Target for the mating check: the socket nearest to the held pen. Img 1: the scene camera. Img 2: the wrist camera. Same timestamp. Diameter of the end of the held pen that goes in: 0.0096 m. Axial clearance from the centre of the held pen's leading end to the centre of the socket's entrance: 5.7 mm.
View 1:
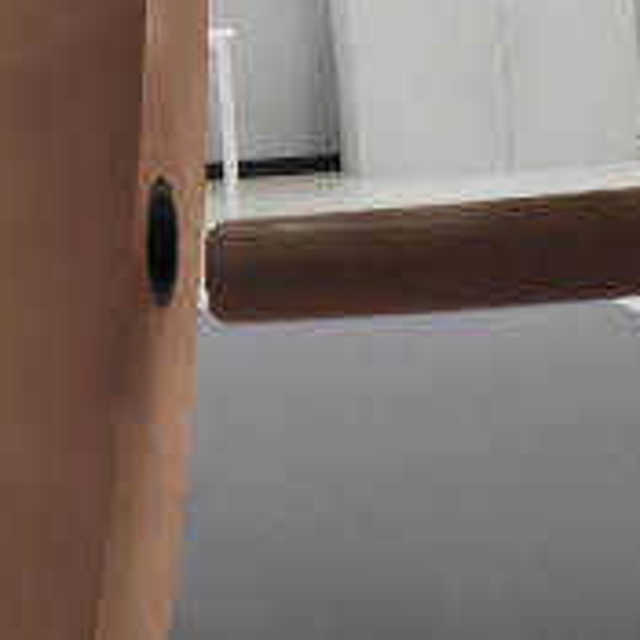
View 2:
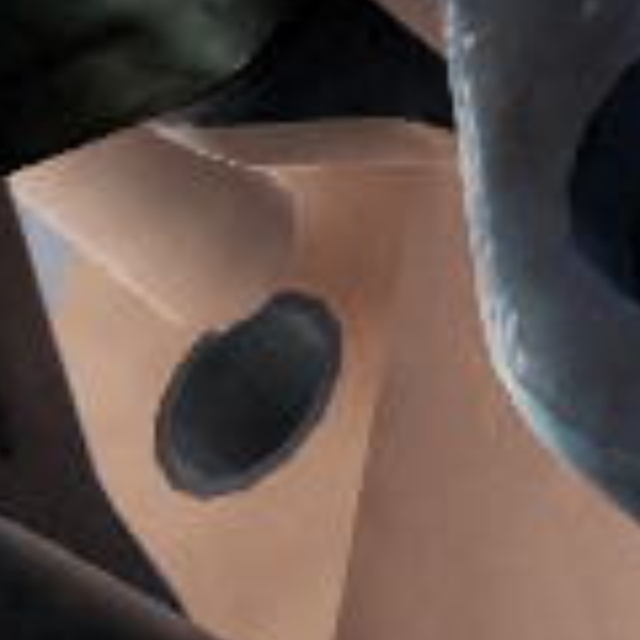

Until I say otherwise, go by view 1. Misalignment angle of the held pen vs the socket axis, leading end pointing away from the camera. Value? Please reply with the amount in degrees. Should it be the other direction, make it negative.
-3
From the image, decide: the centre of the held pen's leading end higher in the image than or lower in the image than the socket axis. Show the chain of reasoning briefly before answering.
Leading end at (211, 273), socket at (163, 242)
Gap along the axis ≈ 5.7 mm
Pushed straight in, it lands at (151, 273)
Its miss has a component of 31.0 px down in the image
Scale that way ≈ 10.57 px/mm
Offset = 31.0 / 10.57 = 2.9 mm
Final answer: Lower
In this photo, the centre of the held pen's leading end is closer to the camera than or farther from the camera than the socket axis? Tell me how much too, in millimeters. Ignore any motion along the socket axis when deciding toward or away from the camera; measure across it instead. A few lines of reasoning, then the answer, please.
View 1: leading end at (211, 273), socket at (163, 242)
View 2: leading end at (241, 260), socket at (246, 392)
Let g be the gap along the axis, d the offset away from view 1's camera, and s the offset downward in view 1
s ≈ 2.9 mm
In view 1 it looks 4.4 mm out along the axis: 0.96 g + 0.26 d = 4.4
In view 2 it looks -5.0 mm across the axis (down is positive): 0.82 d - 0.57 s = -5.0
Solving: g = 5.7 mm, d = -4.1 mm
Final answer: 4.1 mm closer
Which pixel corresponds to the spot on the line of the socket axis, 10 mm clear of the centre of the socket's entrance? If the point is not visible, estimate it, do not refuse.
(264, 241)
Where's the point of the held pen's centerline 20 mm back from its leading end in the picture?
(431, 259)
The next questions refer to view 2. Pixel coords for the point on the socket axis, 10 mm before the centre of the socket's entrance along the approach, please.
(132, 286)
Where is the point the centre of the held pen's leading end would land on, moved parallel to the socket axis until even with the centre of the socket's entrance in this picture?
(305, 321)
